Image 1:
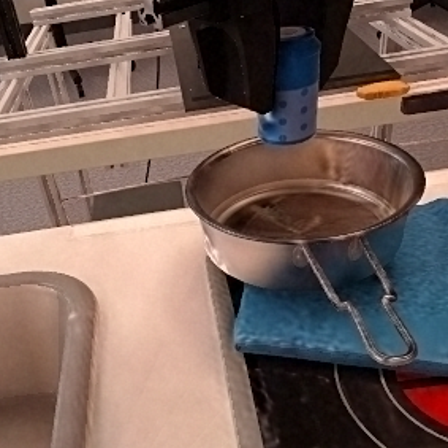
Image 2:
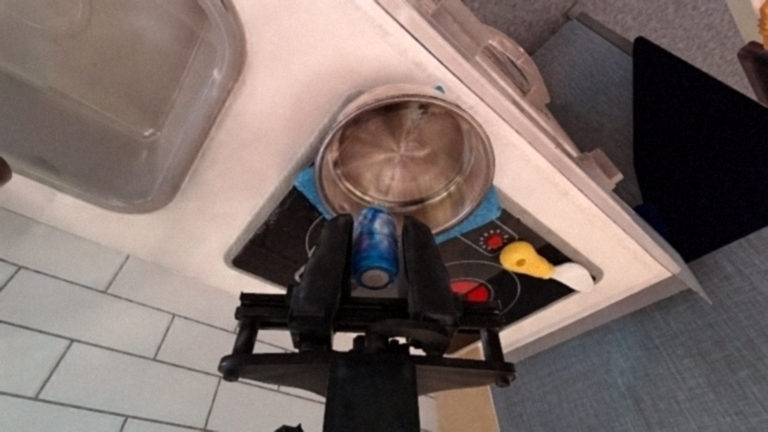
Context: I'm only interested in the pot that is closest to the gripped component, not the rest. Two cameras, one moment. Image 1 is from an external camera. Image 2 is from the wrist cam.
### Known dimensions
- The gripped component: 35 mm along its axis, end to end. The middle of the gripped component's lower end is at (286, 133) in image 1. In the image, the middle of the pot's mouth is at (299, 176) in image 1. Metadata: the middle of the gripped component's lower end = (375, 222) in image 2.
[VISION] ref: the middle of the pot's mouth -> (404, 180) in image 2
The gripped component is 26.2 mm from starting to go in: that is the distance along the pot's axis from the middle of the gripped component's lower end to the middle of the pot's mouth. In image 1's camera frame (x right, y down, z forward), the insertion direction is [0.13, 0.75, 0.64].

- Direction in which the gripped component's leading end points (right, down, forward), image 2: [-0.01, -0.69, 0.72]
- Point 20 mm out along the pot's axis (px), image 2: (406, 205)
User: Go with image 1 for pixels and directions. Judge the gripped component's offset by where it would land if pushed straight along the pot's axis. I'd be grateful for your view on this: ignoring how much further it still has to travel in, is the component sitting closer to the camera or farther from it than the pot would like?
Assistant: closer
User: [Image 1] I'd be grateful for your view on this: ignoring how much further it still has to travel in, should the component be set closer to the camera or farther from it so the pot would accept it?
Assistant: farther
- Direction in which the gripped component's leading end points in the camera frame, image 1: [0.12, 0.75, 0.65]
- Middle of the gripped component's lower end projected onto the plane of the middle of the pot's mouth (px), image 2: (375, 189)
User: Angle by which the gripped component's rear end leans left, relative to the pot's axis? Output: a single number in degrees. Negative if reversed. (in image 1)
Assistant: -0.4
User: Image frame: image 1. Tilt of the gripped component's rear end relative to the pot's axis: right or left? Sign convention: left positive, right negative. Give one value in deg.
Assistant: -0.4
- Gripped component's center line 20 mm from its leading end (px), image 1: (286, 78)
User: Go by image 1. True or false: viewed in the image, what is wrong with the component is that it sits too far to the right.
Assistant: False
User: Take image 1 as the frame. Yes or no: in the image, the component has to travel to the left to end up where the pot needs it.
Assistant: No
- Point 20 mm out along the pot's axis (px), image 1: (299, 130)
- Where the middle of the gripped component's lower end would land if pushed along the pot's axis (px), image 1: (286, 196)
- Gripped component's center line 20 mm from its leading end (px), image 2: (375, 252)
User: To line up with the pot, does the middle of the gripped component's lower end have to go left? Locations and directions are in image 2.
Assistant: No
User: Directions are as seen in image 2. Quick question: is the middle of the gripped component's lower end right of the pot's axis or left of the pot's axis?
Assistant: Left
